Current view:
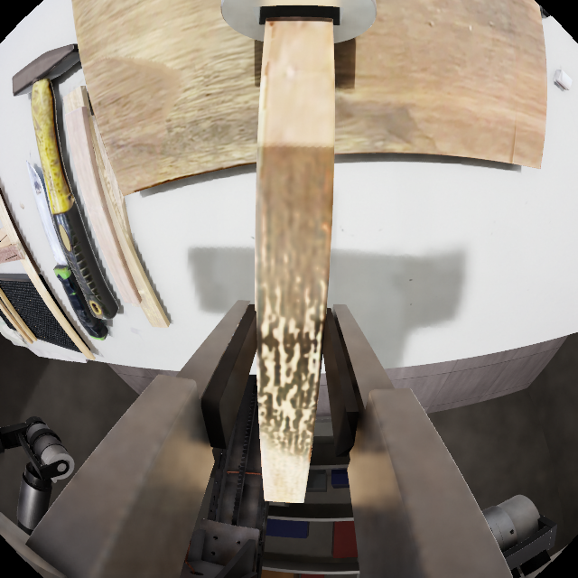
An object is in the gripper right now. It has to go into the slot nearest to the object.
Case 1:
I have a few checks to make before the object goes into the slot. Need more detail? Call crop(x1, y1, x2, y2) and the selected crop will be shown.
crop(160, 0, 470, 310)
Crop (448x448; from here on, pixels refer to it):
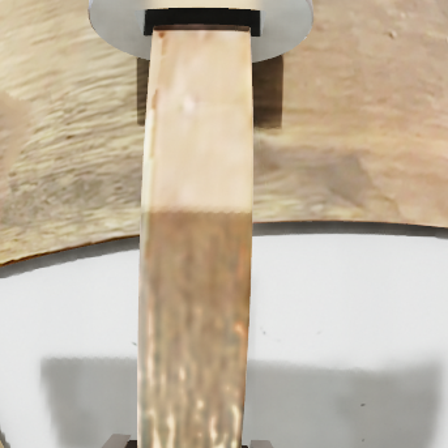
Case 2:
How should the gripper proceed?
Tilt the object's back end 7.7° further from the camera, pivoting on its leading end. Move the object 4 mm nearer to the camera. Then slide it straight in.
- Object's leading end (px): (201,30)
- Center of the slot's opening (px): (200,21)
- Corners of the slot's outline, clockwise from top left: (133,10), (266,10), (261,37), (142,36)
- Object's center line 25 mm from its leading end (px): (199,115)
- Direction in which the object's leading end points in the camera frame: [0.03, -0.96, -0.28]
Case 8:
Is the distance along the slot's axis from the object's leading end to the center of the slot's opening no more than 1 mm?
Yes
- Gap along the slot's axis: 0 mm
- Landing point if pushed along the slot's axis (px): (201,29)
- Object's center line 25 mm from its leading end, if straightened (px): (199,122)
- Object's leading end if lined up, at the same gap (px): (200,22)
